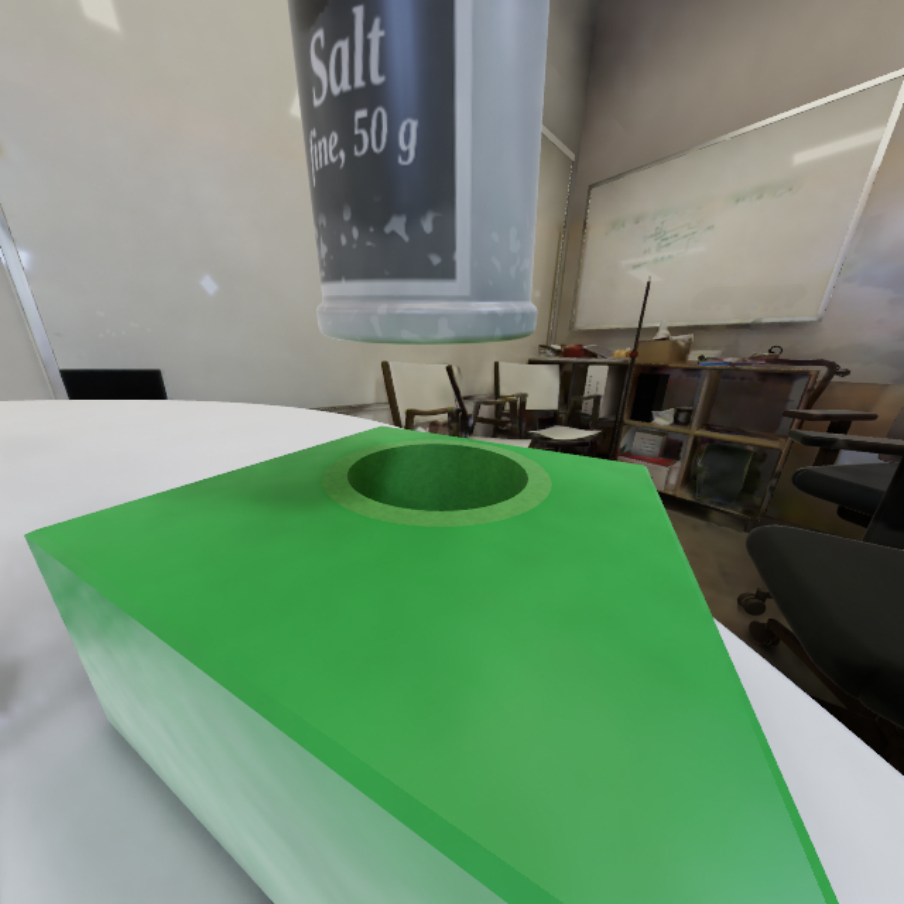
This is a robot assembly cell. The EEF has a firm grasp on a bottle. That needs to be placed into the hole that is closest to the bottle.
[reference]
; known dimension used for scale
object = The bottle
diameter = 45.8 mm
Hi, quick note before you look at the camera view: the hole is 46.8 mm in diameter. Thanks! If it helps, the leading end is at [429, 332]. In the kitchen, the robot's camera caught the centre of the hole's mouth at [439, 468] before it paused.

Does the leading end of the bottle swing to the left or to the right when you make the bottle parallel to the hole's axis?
left
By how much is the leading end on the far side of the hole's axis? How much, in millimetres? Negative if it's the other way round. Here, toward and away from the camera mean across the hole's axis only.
-3
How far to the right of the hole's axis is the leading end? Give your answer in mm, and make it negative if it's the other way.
-3
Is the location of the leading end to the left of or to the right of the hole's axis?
left
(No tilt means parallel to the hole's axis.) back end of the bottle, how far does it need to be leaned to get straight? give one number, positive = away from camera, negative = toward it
+8°
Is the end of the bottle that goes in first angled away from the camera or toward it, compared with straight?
away
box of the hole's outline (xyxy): [347, 443, 528, 511]
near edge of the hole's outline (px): [440, 511]
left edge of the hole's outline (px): [350, 467]
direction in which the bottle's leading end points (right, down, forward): [0.00, 0.90, 0.44]
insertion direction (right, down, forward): [-0.03, 0.95, 0.30]
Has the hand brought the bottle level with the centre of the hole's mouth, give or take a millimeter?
no
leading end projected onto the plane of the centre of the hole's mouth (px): [428, 472]
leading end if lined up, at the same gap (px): [441, 334]
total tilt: 9°
